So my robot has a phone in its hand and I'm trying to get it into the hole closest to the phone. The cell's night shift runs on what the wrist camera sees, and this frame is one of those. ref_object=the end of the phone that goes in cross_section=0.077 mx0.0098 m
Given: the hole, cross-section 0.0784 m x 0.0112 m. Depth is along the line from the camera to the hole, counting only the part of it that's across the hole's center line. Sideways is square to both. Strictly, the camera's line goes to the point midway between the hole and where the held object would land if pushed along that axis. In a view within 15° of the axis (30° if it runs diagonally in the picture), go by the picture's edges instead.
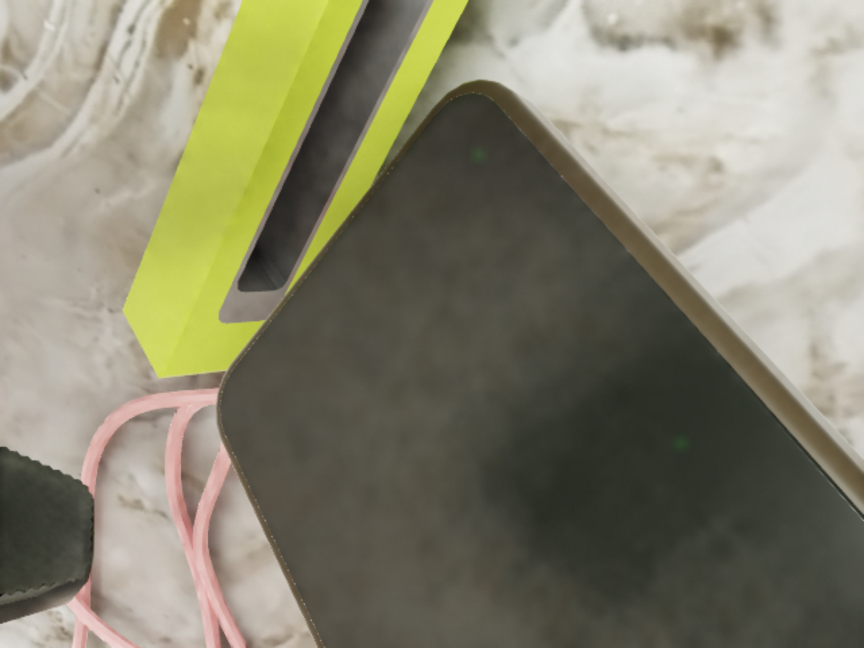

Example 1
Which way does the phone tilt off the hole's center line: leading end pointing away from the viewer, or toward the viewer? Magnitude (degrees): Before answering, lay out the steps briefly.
If it were straight, the phone would be seen about 54° from end-on
It's seen about 50° from end-on
Its back end leans 54 - 50 = 4° toward the viewer, so its leading end points away from the viewer
Answer: Away, 4 deg

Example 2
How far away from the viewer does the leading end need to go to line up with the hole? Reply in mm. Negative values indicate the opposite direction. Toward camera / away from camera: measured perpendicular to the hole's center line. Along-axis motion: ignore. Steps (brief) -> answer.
Leading end at (343, 244), hole at (339, 122)
Gap along the axis ≈ 16.6 mm
Pushed straight in, it lands at (297, 181)
Its miss has a component of 20.8 px away from the viewer
Scale that way ≈ 3.88 px/mm
Offset = 20.8 / 3.88 = 5.4 mm
Answer: -5.4

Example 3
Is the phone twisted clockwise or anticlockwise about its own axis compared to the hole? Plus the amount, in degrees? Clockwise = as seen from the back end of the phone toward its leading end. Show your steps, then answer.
Across its leading end, its midline runs from (233, 381) to (470, 86)
Matched to the hole, that would run from (271, 383) to (431, 72)
So it's rolled about 14° clockwise
Answer: Clockwise, 14 deg

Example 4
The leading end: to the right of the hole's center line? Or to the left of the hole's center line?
Left

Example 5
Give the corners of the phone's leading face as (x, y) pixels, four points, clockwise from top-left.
(451, 75), (487, 97), (253, 384), (212, 377)

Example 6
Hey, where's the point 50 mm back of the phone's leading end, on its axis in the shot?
(493, 479)

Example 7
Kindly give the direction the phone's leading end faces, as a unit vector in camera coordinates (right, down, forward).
[-0.47, -0.69, 0.55]

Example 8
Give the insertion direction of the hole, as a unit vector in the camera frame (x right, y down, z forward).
[-0.53, -0.70, 0.48]

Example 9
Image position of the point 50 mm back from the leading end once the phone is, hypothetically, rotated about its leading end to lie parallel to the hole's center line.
(513, 478)
